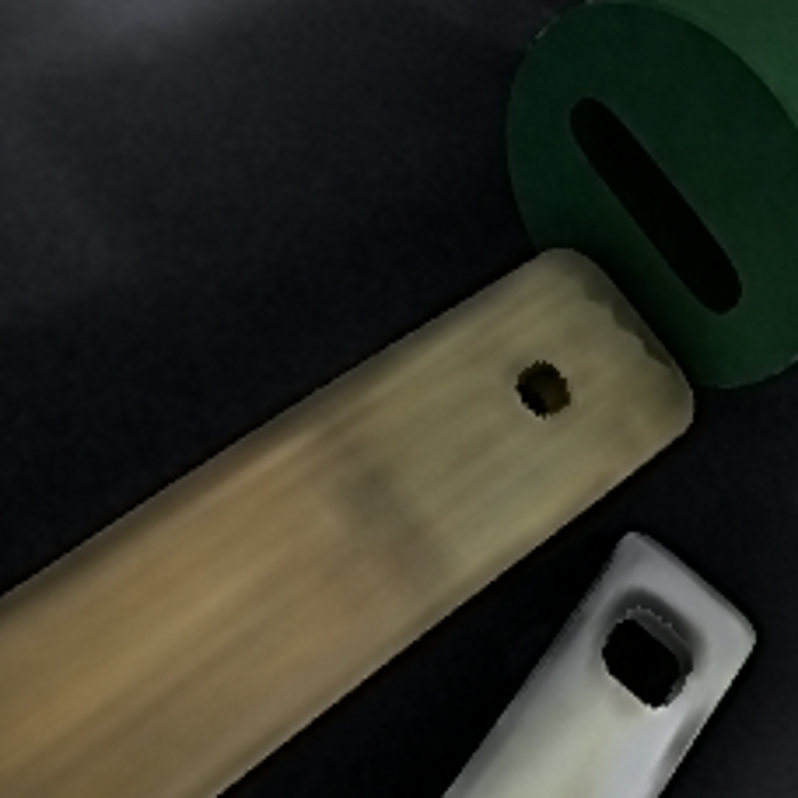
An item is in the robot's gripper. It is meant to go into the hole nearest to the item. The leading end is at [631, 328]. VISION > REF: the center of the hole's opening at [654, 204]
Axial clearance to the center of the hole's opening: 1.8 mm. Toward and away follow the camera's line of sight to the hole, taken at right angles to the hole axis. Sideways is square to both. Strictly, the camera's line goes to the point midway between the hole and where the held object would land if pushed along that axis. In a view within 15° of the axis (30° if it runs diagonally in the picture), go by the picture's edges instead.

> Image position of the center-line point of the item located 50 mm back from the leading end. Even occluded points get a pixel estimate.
[306, 565]

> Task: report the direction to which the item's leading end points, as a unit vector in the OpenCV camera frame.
[0.65, -0.44, 0.63]

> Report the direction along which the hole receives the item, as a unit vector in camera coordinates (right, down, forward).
[0.66, -0.44, 0.60]

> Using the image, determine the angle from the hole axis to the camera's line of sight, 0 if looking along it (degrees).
47 deg

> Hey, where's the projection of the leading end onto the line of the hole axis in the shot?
[644, 210]

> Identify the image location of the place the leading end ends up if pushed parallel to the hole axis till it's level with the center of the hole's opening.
[641, 322]

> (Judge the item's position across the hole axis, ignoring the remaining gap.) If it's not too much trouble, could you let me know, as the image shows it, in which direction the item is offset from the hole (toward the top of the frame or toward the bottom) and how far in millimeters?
Toward the bottom of the frame, 10.3 mm

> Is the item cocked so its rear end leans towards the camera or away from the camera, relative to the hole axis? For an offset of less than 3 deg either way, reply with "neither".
neither

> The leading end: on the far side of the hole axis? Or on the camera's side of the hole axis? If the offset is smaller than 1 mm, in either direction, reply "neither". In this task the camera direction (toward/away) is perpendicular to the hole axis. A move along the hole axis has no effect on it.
Far side

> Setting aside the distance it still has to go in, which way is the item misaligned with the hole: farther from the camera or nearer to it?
Farther
